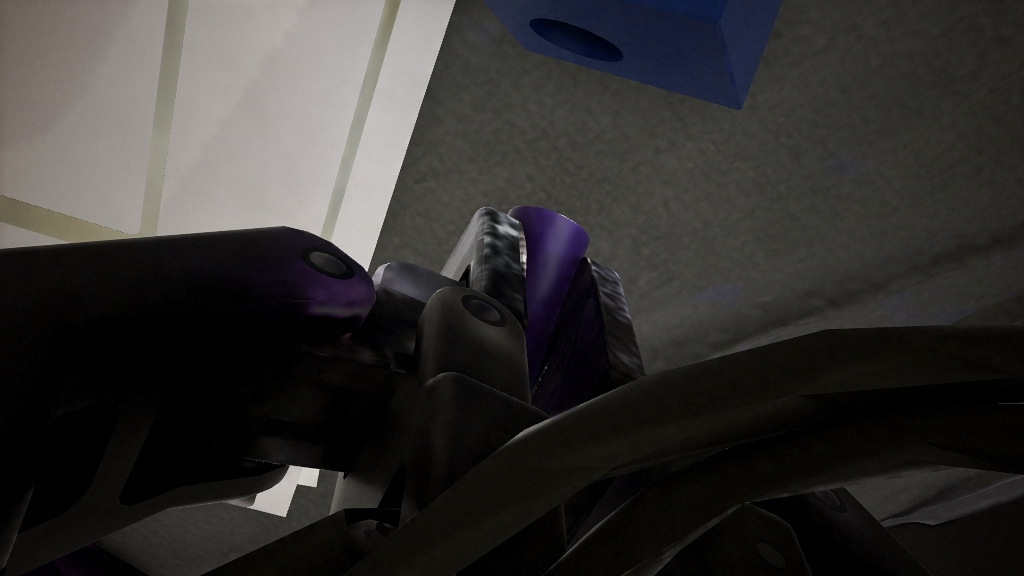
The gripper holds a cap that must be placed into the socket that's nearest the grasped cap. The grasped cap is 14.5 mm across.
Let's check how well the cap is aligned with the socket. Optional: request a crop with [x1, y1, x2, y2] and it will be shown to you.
[420, 0, 820, 400]
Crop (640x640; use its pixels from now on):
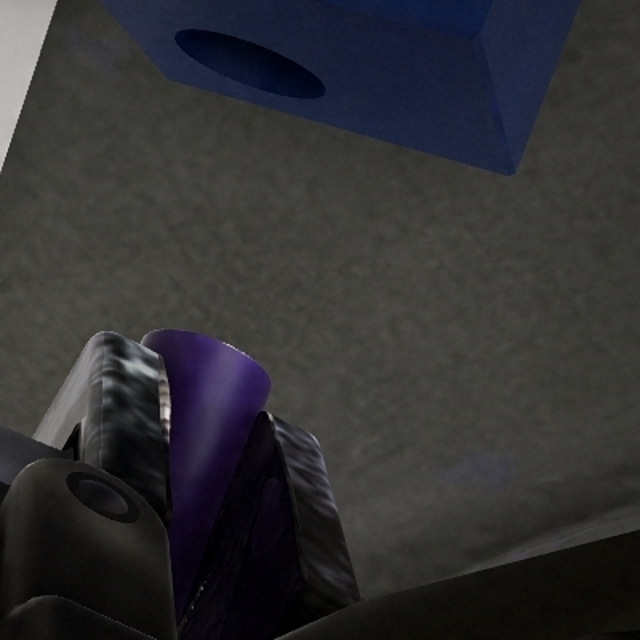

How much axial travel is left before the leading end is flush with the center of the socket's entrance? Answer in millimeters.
31.0 mm

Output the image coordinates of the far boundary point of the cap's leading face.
(196, 385)

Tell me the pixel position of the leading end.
(207, 363)

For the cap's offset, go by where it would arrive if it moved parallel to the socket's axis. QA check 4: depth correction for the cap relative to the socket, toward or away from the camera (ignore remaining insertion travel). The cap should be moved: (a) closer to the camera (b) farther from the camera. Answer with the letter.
b

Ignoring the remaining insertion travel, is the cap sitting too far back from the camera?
No.

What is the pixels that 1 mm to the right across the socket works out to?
9.5

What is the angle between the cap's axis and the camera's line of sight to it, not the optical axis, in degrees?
69 degrees

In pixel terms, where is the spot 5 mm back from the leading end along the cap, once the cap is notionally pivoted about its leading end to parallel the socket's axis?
(190, 407)

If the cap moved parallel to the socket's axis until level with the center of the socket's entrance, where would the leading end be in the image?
(311, 84)

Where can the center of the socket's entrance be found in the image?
(249, 65)

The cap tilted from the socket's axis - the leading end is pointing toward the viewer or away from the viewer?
away

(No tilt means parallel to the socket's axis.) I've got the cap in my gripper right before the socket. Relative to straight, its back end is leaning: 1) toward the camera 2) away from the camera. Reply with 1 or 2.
1

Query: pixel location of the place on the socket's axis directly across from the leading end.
(147, 341)
